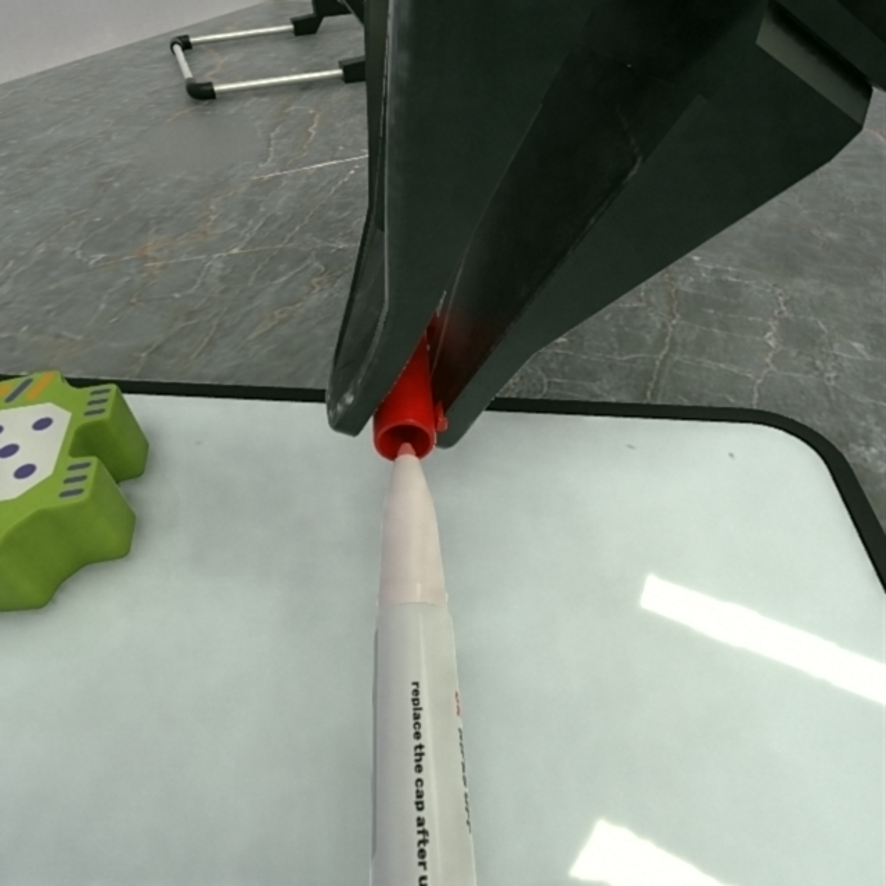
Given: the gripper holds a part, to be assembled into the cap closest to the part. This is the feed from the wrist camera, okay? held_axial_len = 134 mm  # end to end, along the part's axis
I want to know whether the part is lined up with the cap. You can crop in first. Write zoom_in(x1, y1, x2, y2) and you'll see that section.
zoom_in(300, 380, 520, 600)
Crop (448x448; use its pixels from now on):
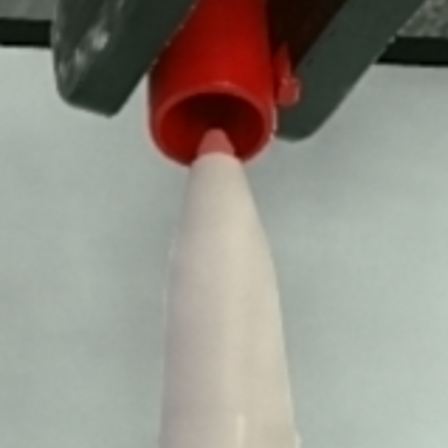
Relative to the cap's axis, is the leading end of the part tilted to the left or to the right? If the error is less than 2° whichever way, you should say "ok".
ok
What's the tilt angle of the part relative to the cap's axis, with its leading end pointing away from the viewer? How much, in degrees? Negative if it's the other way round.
3
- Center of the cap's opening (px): (212, 129)
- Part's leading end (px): (215, 133)
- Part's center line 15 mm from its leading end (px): (221, 275)
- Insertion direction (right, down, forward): [-0.09, -0.73, 0.68]
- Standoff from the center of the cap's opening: 0.4 mm
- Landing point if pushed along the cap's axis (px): (215, 130)
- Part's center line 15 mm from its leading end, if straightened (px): (224, 281)
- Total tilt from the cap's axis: 3°
